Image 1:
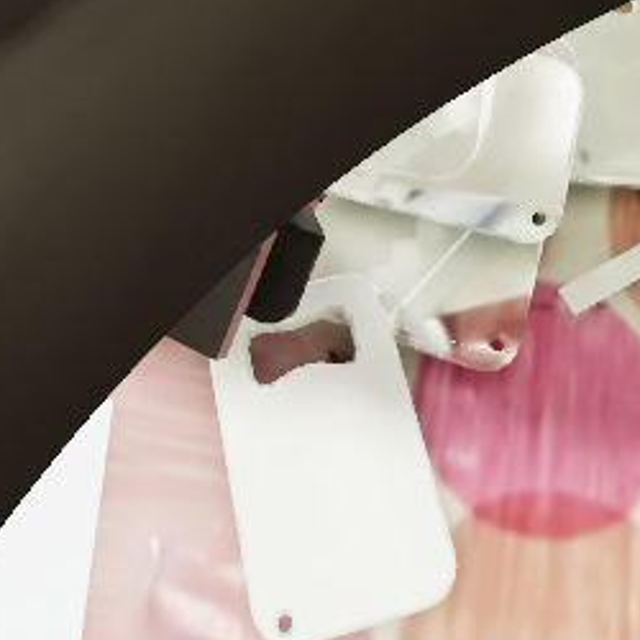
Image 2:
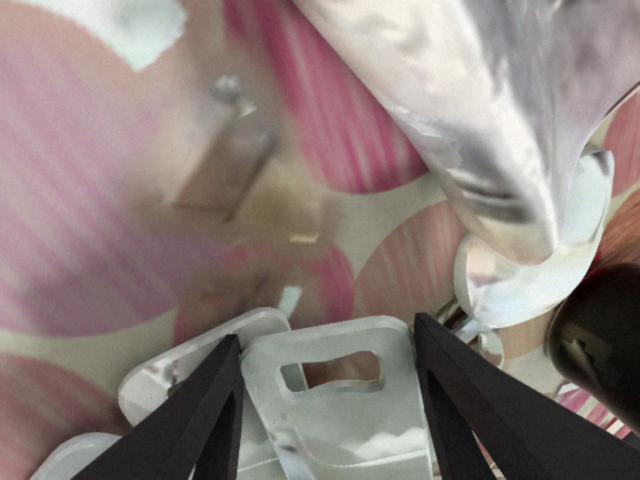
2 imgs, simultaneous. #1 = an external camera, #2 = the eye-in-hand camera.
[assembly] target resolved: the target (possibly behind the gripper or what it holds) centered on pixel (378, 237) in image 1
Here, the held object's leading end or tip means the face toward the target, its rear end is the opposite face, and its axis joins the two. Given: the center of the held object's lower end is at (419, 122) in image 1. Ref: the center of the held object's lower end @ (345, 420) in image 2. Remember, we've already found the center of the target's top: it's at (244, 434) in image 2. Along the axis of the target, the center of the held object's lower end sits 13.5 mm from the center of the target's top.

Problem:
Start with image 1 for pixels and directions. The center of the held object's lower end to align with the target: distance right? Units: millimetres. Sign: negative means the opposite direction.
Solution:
-10.1

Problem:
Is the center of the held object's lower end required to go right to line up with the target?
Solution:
No

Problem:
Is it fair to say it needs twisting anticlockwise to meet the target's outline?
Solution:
No

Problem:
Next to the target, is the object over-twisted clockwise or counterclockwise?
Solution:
counterclockwise

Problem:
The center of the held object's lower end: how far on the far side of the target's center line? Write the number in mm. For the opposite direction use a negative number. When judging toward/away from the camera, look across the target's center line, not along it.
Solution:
27.9

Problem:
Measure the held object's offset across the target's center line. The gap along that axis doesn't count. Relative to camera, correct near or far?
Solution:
Near

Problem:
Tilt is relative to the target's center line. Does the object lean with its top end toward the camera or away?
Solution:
toward

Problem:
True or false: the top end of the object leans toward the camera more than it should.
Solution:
True

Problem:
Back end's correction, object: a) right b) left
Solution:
a

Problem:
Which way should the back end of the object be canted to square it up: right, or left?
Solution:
It should be canted right.
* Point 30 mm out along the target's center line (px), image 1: (378, 184)
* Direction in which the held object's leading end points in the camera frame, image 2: [-0.02, -0.51, 0.86]
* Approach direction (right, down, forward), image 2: [-0.48, -0.41, 0.77]
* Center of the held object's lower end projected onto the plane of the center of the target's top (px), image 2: (325, 390)
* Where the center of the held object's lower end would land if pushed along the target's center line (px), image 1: (417, 147)
